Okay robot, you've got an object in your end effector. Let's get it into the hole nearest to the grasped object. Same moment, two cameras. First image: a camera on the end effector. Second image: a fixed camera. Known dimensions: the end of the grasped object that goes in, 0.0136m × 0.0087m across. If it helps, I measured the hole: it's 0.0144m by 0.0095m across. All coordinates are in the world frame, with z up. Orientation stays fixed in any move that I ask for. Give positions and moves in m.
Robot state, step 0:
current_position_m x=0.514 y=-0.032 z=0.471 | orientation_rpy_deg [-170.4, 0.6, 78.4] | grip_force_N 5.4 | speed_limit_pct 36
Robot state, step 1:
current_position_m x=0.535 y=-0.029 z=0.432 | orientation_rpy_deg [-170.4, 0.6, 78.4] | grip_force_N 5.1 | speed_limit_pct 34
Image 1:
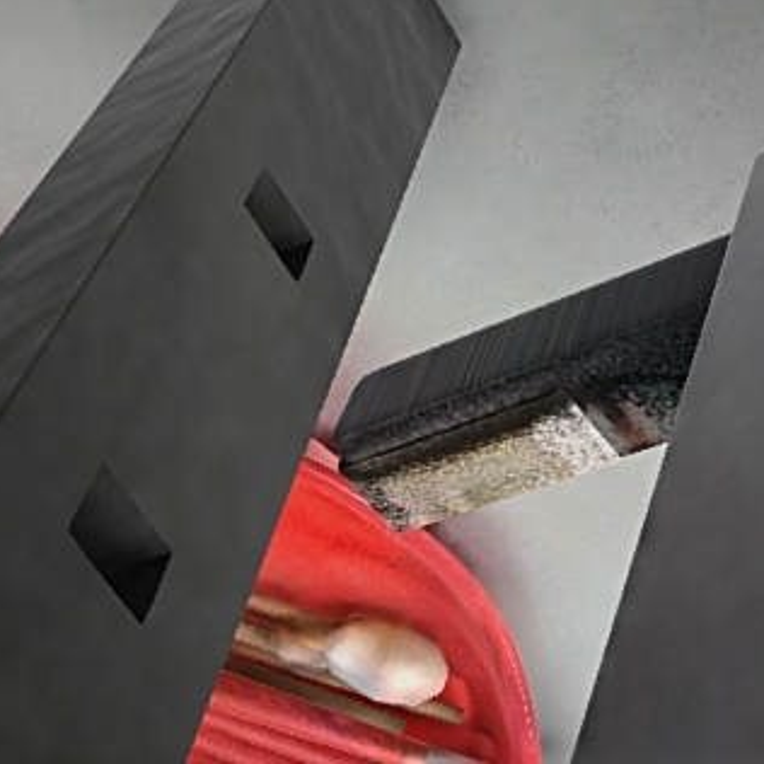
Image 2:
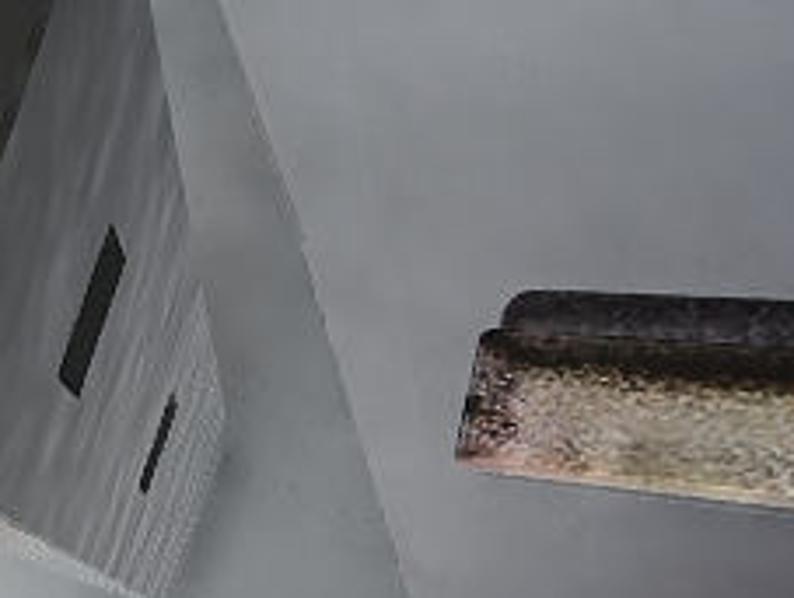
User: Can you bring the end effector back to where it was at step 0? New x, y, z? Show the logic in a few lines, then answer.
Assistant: Now at x=0.535 y=-0.029 z=0.432
Move by x=-0.021 y=-0.003 z=0.039
x: 0.535 - 0.021 = 0.514
y: -0.029 - 0.003 = -0.032
z: 0.432 + 0.039 = 0.471
Answer: x=0.514 y=-0.032 z=0.471

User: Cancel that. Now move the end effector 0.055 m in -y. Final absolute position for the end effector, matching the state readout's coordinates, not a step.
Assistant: x=0.535 y=-0.084 z=0.432

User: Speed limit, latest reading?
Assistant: 34%
